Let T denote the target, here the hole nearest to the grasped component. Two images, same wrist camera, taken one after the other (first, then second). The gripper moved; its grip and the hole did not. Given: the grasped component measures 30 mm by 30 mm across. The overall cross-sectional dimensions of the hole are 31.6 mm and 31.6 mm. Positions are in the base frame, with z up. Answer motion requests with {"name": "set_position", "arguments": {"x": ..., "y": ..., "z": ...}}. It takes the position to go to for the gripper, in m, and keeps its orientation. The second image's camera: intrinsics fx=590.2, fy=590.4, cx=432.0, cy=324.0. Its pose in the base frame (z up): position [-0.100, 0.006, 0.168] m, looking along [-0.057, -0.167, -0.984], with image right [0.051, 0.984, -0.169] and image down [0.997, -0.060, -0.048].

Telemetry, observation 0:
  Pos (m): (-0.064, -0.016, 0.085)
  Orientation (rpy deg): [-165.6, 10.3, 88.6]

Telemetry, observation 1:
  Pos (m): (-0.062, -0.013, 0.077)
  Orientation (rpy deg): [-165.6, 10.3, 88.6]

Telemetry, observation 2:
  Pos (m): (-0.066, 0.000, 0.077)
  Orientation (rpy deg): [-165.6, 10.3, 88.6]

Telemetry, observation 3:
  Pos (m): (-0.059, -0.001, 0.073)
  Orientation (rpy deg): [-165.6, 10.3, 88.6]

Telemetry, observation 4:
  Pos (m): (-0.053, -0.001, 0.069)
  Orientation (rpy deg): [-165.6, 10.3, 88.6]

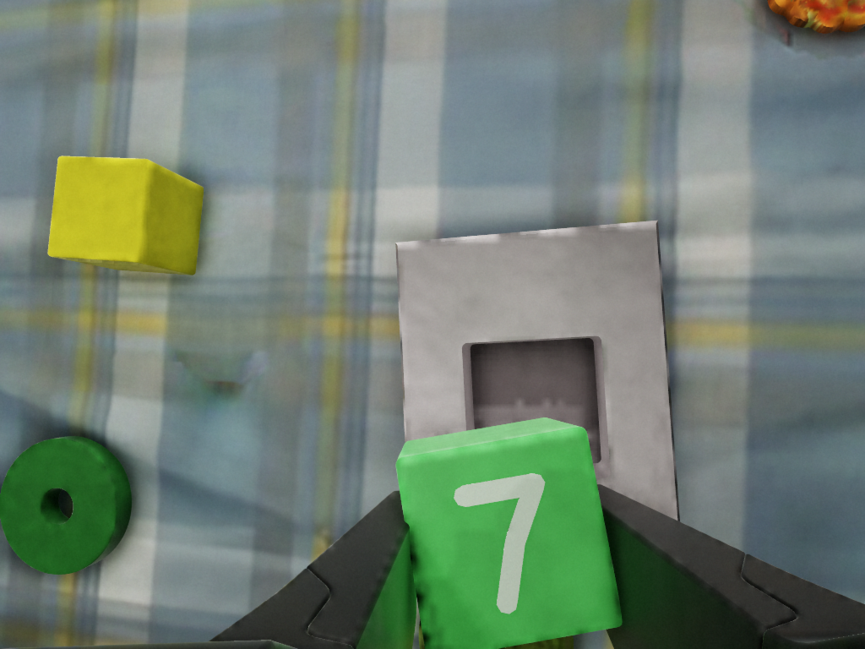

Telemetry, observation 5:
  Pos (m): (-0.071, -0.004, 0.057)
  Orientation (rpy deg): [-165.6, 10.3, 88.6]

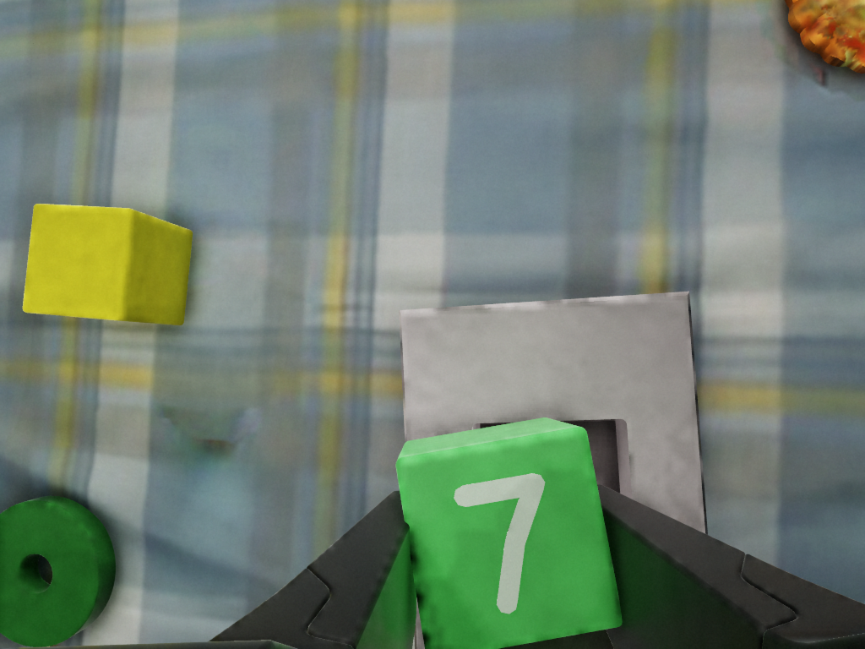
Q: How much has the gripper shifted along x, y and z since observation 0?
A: (-0.007, 0.012, -0.028)
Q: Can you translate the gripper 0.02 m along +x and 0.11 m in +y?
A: {"name": "set_position", "arguments": {"x": -0.051, "y": 0.106, "z": 0.057}}
